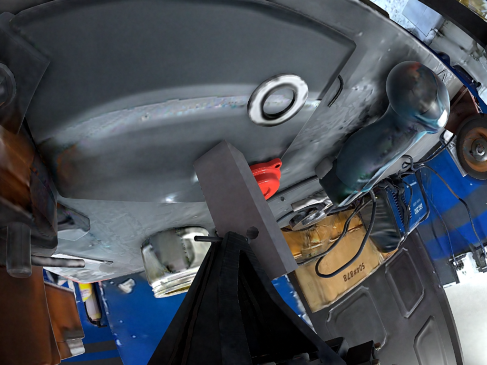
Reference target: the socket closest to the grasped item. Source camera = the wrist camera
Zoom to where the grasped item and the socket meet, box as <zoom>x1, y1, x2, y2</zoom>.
<zoom>190, 200, 290, 300</zoom>
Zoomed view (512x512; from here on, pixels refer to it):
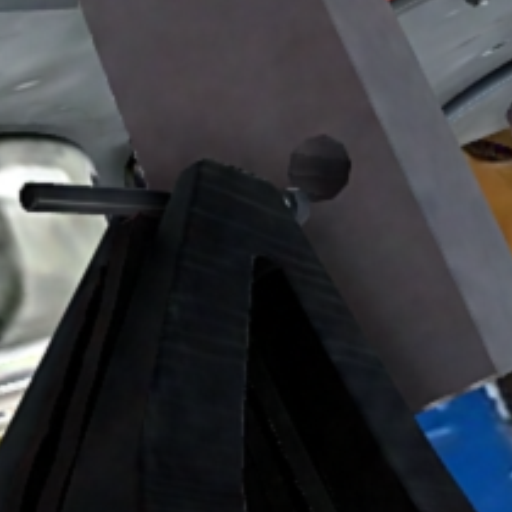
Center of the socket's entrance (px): (319, 168)
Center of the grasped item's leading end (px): (296, 207)
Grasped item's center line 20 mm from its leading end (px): (167, 203)
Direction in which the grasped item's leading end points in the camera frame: [0.62, 0.22, 0.75]
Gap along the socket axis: 2 mm
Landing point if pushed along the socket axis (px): (305, 208)
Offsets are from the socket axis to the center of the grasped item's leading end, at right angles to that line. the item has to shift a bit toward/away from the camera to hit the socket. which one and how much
toward, 1 mm
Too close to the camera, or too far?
Too far.
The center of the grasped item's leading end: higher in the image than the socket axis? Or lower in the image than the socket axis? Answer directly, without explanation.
Lower
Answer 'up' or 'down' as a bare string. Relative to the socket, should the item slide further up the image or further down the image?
up
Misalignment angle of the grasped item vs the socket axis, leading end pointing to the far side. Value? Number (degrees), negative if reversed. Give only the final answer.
-12
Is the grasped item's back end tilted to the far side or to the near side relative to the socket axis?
Far side
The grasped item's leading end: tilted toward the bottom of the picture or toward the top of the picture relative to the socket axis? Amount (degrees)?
1° up
